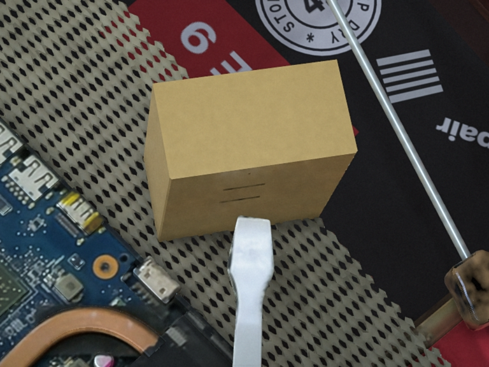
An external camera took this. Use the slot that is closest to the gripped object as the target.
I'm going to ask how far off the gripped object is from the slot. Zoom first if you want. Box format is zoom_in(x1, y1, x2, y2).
zoom_in(140, 147, 360, 367)
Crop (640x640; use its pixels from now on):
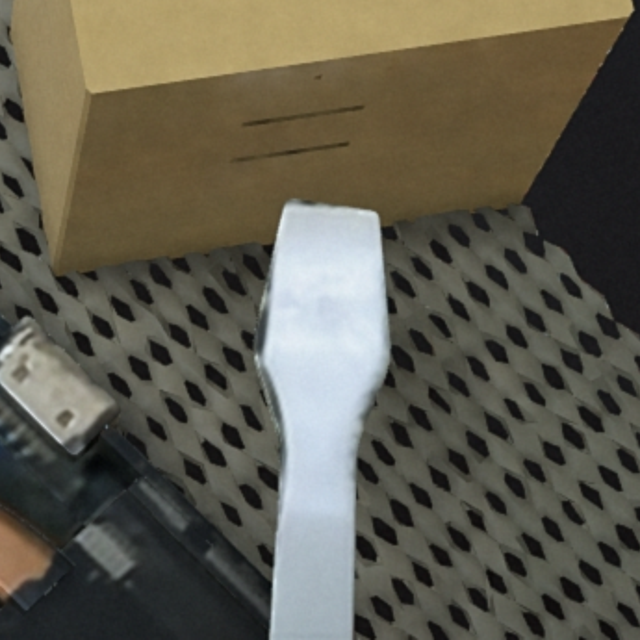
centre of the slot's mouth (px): [303, 116]
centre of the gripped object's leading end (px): [330, 200]
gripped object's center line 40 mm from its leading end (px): [316, 579]
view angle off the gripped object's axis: 72.3°
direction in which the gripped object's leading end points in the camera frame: [0.04, -0.94, 0.33]

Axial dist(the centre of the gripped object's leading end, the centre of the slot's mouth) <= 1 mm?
no
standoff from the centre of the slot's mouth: 11 mm
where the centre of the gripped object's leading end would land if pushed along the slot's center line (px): [311, 104]
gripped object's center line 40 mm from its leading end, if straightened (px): [405, 575]
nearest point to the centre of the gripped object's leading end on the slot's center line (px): [322, 210]

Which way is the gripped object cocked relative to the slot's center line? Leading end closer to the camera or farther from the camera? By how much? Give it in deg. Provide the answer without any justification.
farther, 2.6°

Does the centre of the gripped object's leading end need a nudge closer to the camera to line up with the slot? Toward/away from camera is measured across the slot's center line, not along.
no

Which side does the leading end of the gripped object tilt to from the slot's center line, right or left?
right

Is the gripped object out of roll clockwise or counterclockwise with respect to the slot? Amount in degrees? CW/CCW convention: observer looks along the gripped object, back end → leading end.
counterclockwise, 9.0°
